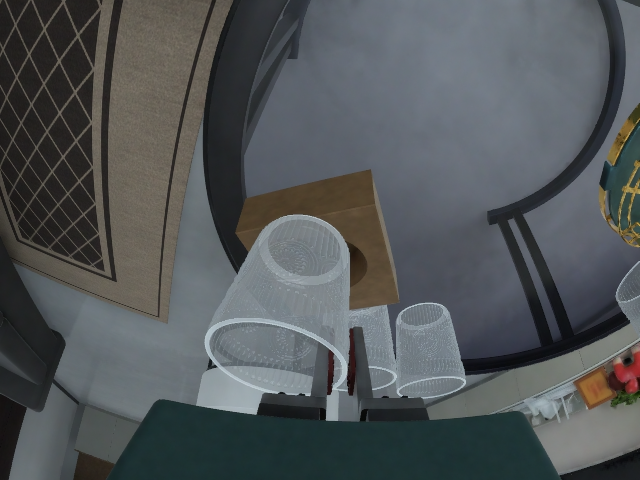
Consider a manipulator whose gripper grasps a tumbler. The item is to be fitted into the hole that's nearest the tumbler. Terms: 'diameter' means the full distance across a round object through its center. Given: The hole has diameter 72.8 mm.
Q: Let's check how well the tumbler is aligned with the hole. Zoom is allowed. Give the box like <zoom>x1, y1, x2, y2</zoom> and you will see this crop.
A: <zoom>130, 110, 440, 420</zoom>
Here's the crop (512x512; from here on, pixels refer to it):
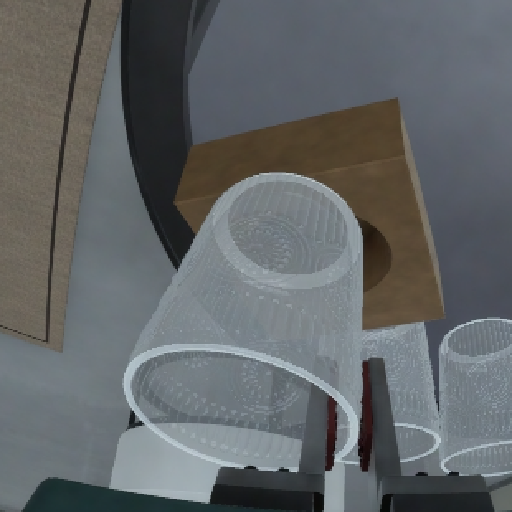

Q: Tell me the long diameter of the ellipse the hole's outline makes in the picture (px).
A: 150 px

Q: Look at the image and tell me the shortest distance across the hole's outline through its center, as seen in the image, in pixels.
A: 92 px

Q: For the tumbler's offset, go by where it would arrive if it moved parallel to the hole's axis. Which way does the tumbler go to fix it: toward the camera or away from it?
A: Away from the camera, 26 mm.

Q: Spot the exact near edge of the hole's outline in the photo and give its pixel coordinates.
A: [322, 208]

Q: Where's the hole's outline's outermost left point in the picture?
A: [242, 254]

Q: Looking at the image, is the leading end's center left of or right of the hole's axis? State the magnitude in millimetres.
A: Left, 15 mm

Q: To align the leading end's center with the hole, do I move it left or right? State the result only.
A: Right

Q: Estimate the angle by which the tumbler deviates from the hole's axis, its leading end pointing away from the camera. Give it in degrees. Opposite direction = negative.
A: 8

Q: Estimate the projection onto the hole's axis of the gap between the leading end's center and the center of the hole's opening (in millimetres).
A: 5 mm

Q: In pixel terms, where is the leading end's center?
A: [287, 230]

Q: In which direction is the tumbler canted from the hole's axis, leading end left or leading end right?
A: Right

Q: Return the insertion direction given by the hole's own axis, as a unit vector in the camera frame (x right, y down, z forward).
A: [0.04, -0.73, 0.68]

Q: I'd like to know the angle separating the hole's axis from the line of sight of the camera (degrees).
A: 52°

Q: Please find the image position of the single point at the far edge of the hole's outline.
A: [312, 301]

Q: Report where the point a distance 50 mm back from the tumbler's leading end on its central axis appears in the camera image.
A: [264, 315]

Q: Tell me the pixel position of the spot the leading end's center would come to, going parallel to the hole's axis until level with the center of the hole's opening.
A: [287, 222]

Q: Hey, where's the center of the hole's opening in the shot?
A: [317, 260]
